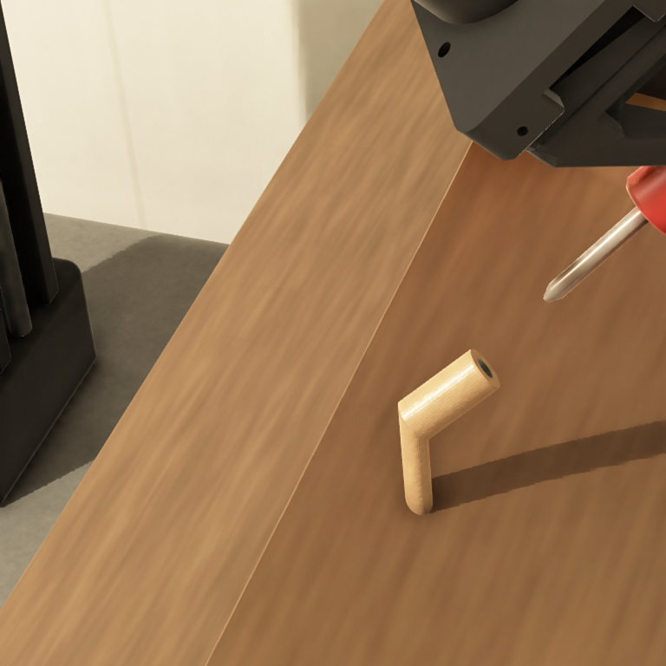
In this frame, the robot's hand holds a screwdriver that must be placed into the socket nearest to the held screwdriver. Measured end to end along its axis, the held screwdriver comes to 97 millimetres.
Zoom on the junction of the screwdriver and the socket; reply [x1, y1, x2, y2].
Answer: [366, 170, 666, 470]
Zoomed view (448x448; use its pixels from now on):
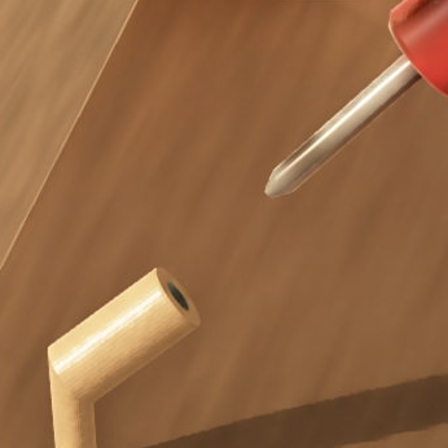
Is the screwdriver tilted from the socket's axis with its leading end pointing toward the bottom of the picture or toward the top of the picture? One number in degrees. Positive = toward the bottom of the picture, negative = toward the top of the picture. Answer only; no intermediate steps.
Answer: +3
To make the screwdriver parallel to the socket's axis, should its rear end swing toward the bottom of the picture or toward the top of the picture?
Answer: down
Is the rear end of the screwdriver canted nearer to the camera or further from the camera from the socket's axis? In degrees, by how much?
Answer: nearer, 2°
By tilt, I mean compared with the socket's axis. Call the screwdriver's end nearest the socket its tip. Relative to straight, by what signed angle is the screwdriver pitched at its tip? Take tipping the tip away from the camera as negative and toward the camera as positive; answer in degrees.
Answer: -2°
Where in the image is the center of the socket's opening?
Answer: (178, 296)
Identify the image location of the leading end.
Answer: (267, 194)
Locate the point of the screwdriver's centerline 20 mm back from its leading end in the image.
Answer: (356, 120)
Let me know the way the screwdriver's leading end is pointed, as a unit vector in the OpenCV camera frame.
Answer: [-0.72, 0.62, 0.33]
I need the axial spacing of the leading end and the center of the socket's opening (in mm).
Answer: 23.9 mm
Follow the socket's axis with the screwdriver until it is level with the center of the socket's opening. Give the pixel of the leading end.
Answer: (157, 274)
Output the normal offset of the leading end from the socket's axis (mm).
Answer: 5.7 mm
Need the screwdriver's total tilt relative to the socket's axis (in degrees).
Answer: 4°
